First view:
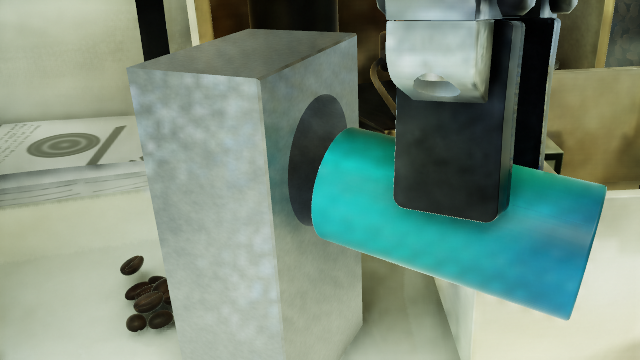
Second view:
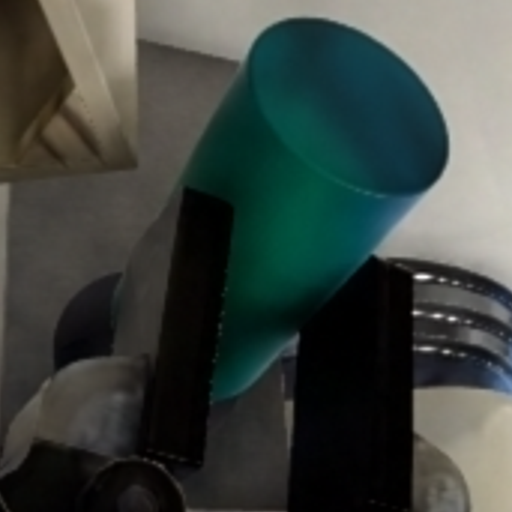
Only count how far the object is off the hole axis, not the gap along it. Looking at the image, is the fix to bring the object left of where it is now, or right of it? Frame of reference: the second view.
The fix is to bring it left.
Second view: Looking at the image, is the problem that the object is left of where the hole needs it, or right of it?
It's right of it.
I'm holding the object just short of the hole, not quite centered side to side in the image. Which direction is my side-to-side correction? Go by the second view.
Leftward.
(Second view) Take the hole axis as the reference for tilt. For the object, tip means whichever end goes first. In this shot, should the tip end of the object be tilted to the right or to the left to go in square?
It should be tilted to the right.
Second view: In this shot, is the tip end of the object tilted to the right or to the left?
It's tilted to the left.
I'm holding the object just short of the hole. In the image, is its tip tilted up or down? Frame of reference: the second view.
Down
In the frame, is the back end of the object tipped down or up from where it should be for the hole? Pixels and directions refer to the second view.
up
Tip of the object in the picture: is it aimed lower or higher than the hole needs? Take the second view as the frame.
lower
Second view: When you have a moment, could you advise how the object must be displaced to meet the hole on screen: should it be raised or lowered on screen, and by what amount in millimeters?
Lowered, 3.5 mm
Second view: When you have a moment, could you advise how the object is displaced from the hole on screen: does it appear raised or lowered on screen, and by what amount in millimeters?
Raised, 3.5 mm
